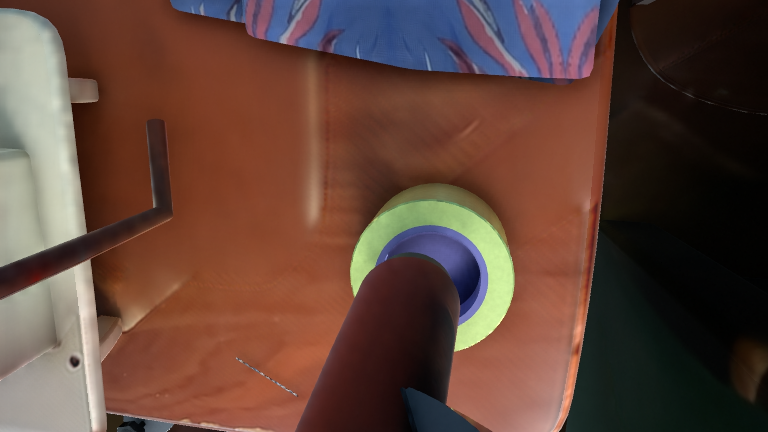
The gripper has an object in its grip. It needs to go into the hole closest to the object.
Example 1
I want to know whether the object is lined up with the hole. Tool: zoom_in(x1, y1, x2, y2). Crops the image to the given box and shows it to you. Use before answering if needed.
zoom_in(260, 142, 550, 432)
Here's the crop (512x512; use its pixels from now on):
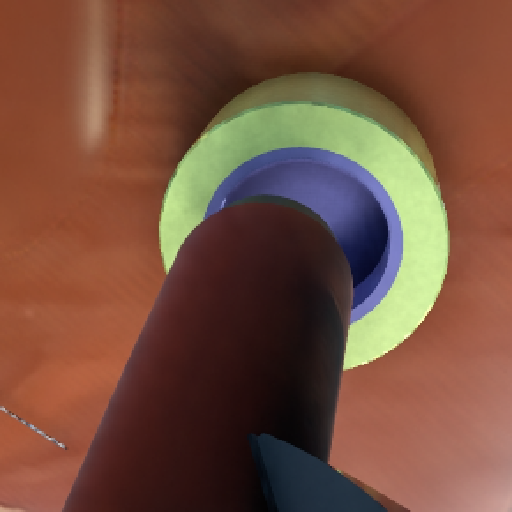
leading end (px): [268, 266]
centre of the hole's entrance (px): [300, 243]
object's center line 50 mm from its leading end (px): [231, 381]
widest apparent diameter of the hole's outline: 177 px
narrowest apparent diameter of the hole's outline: 164 px
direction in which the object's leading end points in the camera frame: [0.17, -0.21, 0.96]
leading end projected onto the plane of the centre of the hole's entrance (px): [274, 246]
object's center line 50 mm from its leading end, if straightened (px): [232, 388]
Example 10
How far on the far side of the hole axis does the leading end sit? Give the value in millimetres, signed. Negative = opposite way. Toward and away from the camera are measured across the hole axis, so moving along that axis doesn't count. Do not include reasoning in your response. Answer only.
2.3
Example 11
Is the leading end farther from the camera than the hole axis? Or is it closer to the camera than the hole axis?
farther
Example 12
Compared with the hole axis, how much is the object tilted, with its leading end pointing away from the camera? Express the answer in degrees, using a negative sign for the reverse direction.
1
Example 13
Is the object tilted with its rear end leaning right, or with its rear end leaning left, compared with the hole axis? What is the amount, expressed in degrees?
0°
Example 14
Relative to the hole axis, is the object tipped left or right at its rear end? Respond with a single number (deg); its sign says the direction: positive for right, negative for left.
0
